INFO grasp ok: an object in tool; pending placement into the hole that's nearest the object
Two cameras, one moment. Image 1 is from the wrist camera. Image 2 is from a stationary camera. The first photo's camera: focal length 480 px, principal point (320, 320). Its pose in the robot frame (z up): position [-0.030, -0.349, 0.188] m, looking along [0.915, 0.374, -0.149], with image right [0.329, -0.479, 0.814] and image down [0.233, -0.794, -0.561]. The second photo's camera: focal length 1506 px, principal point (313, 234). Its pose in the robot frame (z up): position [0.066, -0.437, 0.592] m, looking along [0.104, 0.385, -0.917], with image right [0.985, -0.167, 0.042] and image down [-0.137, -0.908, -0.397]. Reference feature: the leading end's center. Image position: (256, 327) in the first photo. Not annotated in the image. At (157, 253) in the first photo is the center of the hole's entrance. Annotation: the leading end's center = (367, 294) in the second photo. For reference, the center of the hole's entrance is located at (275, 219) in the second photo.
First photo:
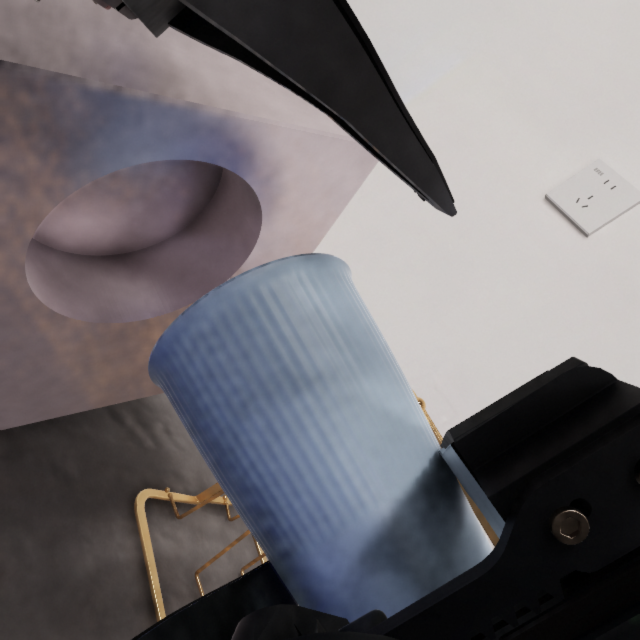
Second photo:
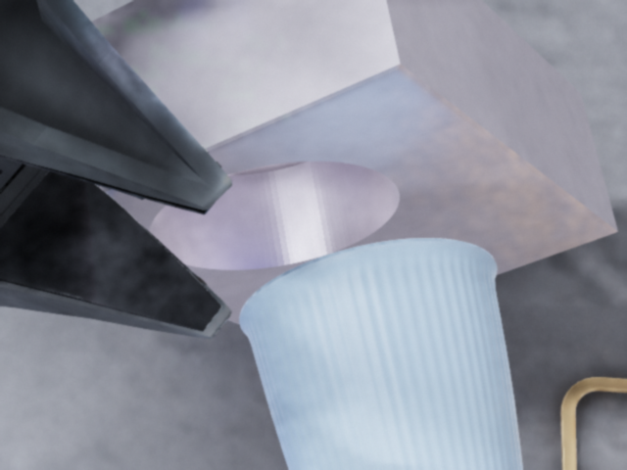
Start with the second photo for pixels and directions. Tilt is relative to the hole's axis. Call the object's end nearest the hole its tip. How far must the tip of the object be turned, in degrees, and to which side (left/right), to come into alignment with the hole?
2 degrees, right

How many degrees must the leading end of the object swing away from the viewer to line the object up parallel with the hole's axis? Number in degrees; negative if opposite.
-1

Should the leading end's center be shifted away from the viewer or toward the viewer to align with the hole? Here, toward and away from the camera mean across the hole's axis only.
Away

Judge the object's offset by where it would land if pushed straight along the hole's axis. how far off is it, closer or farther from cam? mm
closer, 9.8 mm
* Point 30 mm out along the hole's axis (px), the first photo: (187, 317)
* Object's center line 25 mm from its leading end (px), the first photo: (287, 381)
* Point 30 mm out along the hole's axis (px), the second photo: (289, 301)
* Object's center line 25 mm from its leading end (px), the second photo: (384, 366)
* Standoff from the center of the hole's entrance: 36.4 mm
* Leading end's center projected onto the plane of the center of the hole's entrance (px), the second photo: (348, 193)
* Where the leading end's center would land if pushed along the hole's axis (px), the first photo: (218, 256)

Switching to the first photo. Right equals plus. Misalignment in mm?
20.4 mm

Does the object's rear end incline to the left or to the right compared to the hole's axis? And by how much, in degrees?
2° right

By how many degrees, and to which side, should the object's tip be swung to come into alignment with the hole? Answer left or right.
2 degrees, right
